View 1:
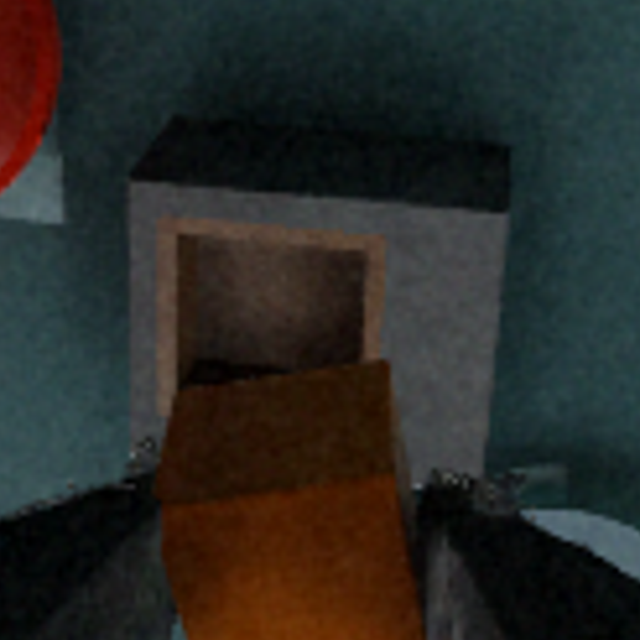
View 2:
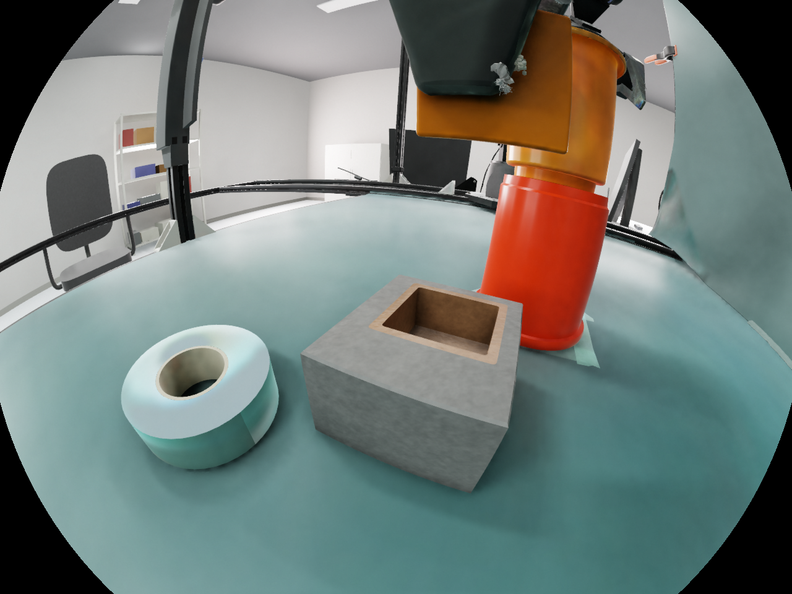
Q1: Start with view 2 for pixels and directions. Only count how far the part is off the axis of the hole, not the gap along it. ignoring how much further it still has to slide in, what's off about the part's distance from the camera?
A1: it's too close
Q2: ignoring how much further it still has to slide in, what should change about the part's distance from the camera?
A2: make it farther
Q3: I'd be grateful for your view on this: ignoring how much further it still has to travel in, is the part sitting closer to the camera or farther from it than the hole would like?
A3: closer
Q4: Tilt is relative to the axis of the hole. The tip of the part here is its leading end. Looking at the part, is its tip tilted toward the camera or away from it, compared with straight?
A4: away
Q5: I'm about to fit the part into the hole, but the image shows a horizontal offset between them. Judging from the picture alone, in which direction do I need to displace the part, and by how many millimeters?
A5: Left, 4.0 mm.
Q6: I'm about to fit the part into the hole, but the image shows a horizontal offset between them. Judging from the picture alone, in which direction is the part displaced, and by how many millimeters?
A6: Right, 4.0 mm.
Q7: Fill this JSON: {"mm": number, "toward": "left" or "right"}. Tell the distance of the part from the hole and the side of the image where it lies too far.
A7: {"mm": 4.0, "toward": "right"}
